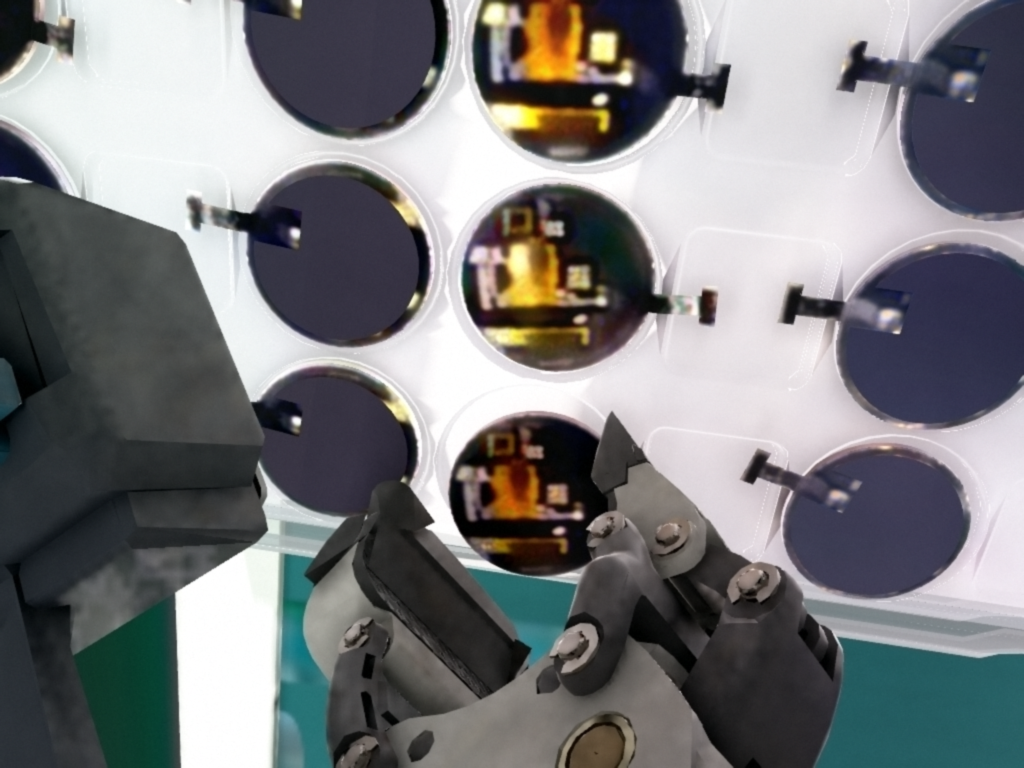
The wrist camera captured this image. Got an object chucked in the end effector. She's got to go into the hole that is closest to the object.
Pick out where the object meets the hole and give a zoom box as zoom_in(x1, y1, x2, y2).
zoom_in(340, 290, 690, 640)
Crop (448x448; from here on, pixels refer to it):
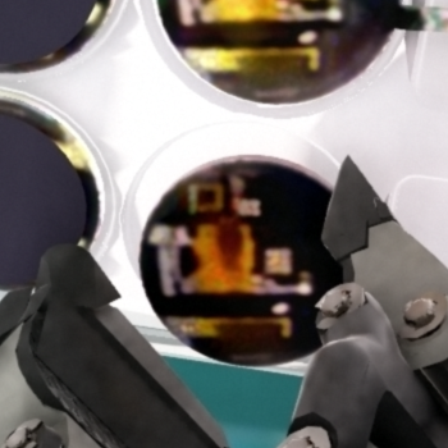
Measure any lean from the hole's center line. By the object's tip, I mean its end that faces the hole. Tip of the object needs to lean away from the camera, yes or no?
No
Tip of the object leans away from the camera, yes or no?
Yes
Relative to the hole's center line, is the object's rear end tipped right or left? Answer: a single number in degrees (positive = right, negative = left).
0.3
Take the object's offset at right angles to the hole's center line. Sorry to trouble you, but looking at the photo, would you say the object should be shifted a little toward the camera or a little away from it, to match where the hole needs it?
toward
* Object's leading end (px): (253, 260)
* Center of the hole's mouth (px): (243, 233)
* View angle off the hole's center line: 30.2°
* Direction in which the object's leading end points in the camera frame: [0.09, -0.32, 0.94]
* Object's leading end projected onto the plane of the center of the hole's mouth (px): (254, 249)
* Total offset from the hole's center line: 4 mm
